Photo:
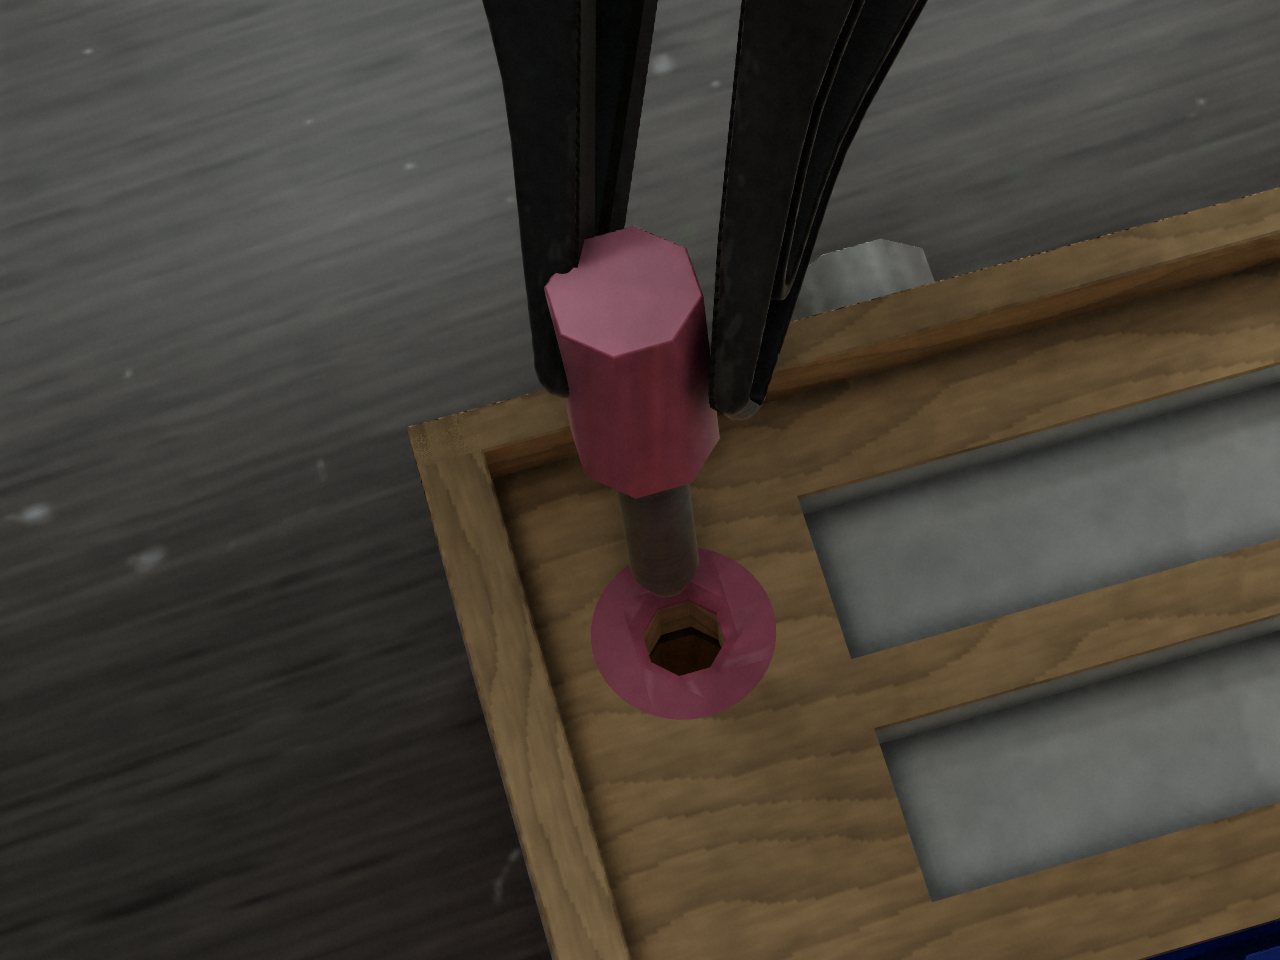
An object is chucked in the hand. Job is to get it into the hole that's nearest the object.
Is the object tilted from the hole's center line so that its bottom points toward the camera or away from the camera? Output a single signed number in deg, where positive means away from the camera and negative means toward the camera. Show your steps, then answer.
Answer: Bottom at (666, 578)
50 mm back along its center line: (631, 344)
If it were straight, that would be at (645, 390)
The difference has a component of 49.1 px away from the camera
At about 8.73 px/mm, that's 49.1 / 8.73 = 5.6 mm
Its rear end leans asin(5.6 / 50) = 6° that way, so its bottom points toward the camera
Answer: -6
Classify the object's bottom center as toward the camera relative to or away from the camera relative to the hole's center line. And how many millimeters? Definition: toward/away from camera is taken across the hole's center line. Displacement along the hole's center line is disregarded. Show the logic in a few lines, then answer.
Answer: Bottom at (666, 578), hole at (683, 632)
Gap along the axis ≈ 10.8 mm
Pushed straight in, it lands at (670, 613)
Its miss has a component of 19.9 px away from the camera
Scale that way ≈ 7.83 px/mm
Offset = 19.9 / 7.83 = 2.5 mm
Answer: Away, 2.5 mm
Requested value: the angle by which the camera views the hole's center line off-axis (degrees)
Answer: 22 degrees
